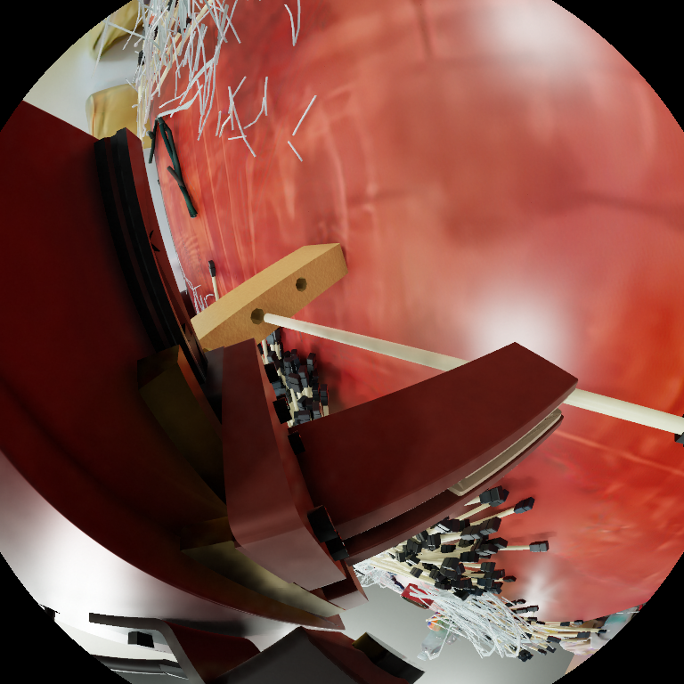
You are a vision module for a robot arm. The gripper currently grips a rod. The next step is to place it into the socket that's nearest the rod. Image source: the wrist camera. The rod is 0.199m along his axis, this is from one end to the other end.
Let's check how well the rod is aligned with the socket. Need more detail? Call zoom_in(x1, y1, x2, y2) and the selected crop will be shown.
zoom_in(230, 260, 330, 360)
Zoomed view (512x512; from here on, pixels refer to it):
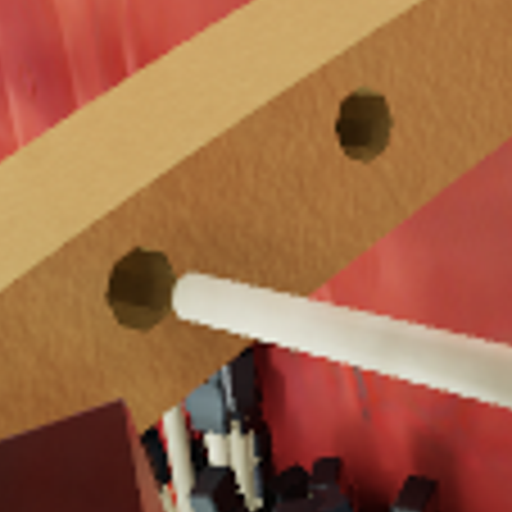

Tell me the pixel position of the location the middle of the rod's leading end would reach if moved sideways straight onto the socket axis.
(179, 297)

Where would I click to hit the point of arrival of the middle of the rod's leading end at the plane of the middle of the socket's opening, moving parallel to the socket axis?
(154, 288)

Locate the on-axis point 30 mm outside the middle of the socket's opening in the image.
(317, 327)

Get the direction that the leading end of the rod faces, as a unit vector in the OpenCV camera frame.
[-0.75, -0.20, 0.63]

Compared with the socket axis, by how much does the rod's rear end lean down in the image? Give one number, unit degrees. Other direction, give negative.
+1.2

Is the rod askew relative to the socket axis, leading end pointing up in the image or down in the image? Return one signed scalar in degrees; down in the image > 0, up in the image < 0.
-1.2

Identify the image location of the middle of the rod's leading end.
(192, 296)

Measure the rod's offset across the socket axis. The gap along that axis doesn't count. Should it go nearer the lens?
Yes

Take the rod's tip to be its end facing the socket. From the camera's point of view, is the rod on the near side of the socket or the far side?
The far side.

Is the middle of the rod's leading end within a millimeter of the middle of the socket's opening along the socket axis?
No

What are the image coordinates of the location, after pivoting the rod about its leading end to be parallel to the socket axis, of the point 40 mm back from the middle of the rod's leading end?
(463, 354)

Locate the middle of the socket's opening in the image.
(142, 289)

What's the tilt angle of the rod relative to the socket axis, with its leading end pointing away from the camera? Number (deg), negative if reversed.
0.0
